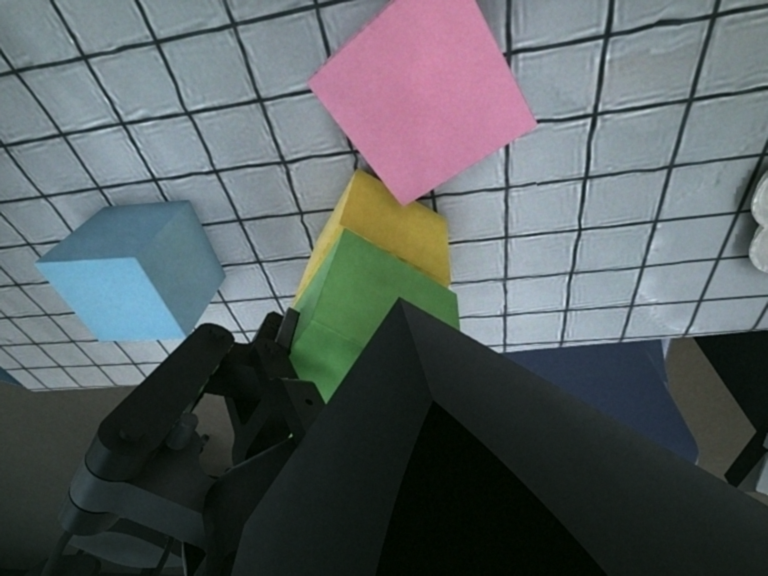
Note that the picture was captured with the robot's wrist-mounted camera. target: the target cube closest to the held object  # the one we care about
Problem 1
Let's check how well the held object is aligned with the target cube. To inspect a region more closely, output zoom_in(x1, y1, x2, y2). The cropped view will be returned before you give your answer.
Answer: zoom_in(230, 150, 590, 510)
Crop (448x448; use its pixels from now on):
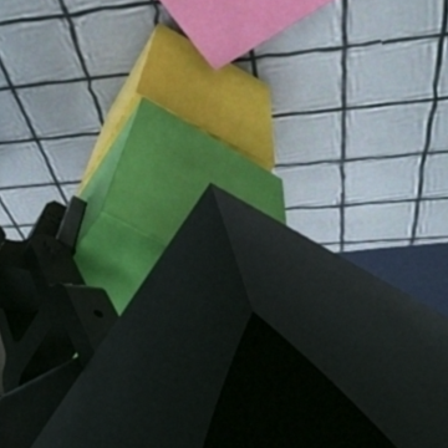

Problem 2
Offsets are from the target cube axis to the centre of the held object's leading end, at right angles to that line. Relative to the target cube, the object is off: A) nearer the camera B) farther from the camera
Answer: A

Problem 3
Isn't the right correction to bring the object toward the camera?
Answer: No

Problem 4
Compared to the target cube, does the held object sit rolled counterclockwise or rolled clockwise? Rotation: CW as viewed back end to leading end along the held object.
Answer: clockwise

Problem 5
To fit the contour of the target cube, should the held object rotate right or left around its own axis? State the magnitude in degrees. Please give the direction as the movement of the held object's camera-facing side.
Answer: 2° left

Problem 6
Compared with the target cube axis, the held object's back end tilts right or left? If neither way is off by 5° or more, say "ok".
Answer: ok

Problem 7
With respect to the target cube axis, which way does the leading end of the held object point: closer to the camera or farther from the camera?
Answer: farther

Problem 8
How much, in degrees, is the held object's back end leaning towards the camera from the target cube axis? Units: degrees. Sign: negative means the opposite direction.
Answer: 5

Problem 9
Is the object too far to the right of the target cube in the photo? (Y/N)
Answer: Y

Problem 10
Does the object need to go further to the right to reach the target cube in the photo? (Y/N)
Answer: N
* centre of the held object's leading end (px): (172, 192)
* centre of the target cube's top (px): (170, 182)
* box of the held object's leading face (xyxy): [71, 94, 283, 269]
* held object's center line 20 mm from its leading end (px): (166, 222)
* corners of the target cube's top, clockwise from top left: (134, 92), (276, 166), (198, 251), (74, 196)
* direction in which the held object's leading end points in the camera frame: [0.09, -0.58, 0.81]
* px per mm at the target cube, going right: 2.1
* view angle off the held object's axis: 38°
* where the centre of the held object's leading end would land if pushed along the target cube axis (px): (175, 176)
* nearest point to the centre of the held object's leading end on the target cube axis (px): (167, 199)
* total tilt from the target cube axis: 5°
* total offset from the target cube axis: 4.6 mm
